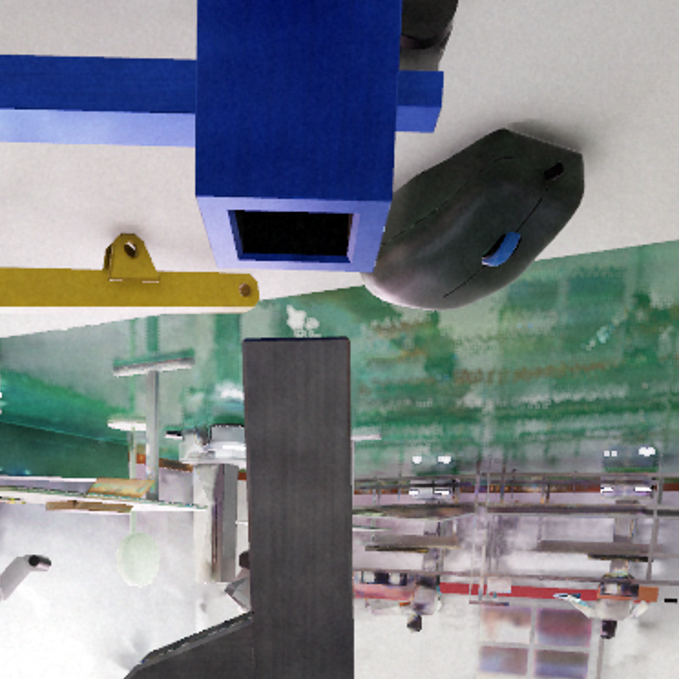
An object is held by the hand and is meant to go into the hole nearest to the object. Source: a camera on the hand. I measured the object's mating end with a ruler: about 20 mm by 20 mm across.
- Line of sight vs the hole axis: 69 deg
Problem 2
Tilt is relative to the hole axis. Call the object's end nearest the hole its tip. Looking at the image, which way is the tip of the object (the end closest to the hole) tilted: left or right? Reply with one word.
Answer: left
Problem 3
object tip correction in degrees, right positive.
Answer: 3
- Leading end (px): (293, 349)
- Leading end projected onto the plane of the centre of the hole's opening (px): (296, 253)
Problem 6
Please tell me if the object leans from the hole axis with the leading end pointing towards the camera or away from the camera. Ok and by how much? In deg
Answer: 0 deg
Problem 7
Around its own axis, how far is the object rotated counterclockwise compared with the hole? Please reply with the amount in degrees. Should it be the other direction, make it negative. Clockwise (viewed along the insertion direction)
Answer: -3
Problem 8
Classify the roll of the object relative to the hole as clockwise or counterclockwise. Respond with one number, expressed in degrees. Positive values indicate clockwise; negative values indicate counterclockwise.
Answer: 3
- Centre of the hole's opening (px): (294, 238)
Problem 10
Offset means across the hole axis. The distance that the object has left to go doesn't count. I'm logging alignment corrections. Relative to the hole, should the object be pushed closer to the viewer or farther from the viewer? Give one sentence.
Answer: It should be pushed closer to the viewer.
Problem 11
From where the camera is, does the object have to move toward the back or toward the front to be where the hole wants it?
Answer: front
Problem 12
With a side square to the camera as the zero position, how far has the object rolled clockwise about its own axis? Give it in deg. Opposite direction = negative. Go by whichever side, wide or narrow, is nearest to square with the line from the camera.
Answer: 3
